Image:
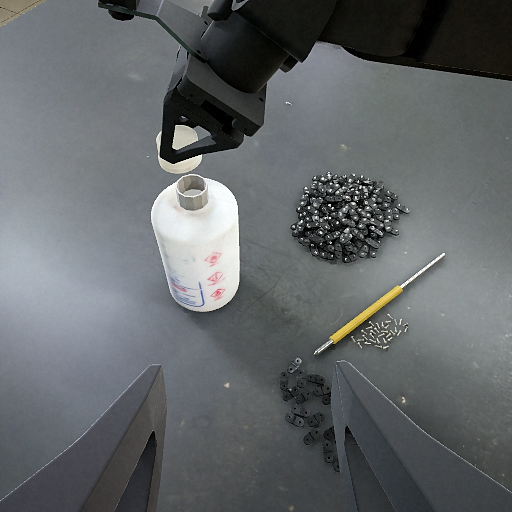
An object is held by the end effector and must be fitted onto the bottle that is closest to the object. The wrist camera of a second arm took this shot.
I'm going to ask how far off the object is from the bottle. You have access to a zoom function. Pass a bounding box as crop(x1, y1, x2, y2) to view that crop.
crop(120, 120, 230, 230)
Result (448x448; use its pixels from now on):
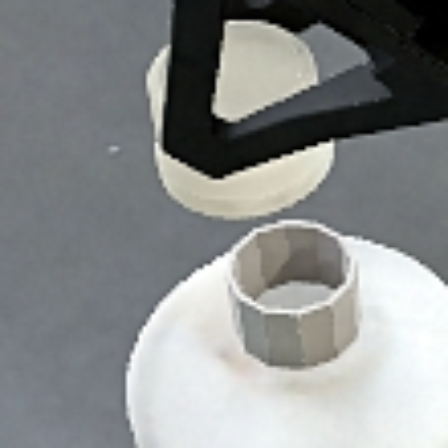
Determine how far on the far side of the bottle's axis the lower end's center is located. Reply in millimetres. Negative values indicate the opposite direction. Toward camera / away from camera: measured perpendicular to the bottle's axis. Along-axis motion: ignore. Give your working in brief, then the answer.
Lower end at (247, 159), bottle at (291, 266)
Gap along the axis ≈ 39.9 mm
Pushed straight on, it lands at (265, 280)
Its miss has a component of 10.8 px towards the camera
Scale that way ≈ 2.94 px/mm
Offset = 10.8 / 2.94 = 3.7 mm
=> -3.7
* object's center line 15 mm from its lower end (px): (238, 108)
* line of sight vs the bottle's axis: 44 deg
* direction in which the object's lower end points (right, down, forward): [-0.01, 0.59, 0.81]
